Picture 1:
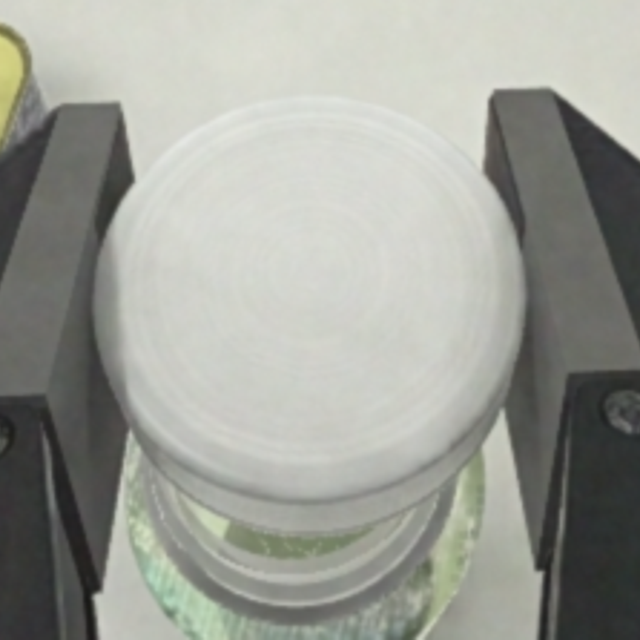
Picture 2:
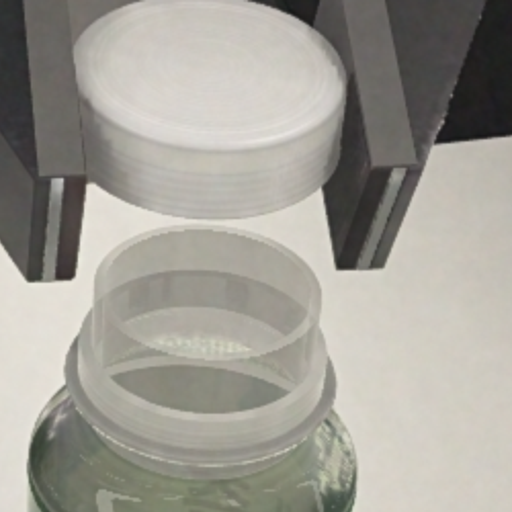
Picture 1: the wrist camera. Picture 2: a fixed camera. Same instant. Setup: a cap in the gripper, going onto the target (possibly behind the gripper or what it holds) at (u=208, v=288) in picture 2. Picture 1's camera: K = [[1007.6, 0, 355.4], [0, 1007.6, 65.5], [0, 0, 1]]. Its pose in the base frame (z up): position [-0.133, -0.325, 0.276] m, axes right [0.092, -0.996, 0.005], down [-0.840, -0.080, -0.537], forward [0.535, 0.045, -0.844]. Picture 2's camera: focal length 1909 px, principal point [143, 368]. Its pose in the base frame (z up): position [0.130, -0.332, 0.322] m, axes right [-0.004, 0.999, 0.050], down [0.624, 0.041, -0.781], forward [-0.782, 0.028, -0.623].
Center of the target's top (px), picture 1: [294, 414]
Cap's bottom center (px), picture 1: [314, 320]
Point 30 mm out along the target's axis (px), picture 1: [280, 337]
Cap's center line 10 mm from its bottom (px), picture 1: [310, 277]
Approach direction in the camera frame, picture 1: [0.00, 0.54, 0.84]
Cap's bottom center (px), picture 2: [202, 136]
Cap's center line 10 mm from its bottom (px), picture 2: [207, 76]
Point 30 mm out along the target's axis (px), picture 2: [222, 118]
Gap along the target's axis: 28 mm
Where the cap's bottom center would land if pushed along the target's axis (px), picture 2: [189, 297]
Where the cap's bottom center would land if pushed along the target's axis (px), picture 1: [321, 395]
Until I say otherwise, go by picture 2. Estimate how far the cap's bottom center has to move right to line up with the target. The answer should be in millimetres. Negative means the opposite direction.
3
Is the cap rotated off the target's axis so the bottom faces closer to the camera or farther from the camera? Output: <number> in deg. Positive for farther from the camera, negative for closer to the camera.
3
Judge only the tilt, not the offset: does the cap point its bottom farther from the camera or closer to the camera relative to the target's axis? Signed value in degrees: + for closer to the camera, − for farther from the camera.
-3
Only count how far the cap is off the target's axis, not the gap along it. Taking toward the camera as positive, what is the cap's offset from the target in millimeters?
3 mm
